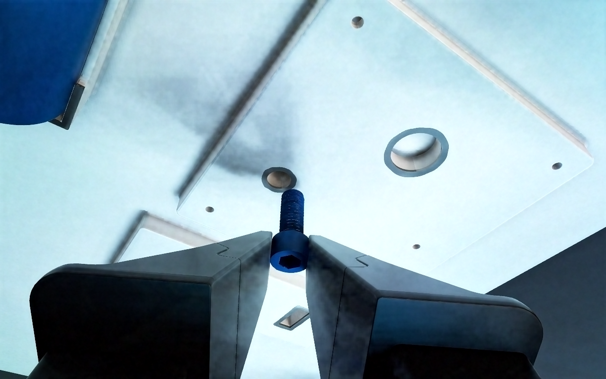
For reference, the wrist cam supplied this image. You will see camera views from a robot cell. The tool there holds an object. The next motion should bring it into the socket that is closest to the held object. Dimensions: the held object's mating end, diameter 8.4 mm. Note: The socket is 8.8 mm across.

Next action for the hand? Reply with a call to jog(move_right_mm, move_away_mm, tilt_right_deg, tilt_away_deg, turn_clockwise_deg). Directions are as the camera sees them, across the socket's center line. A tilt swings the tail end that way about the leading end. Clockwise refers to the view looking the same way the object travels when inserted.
jog(-5.3, -2.9, 1, -2, 0)
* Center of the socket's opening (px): (279, 180)
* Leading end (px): (293, 196)
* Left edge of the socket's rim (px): (266, 179)
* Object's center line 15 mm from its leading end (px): (291, 229)
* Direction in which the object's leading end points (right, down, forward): [0.02, -0.73, 0.68]
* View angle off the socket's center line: 43°
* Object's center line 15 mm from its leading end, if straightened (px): (291, 228)
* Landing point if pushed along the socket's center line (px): (293, 186)
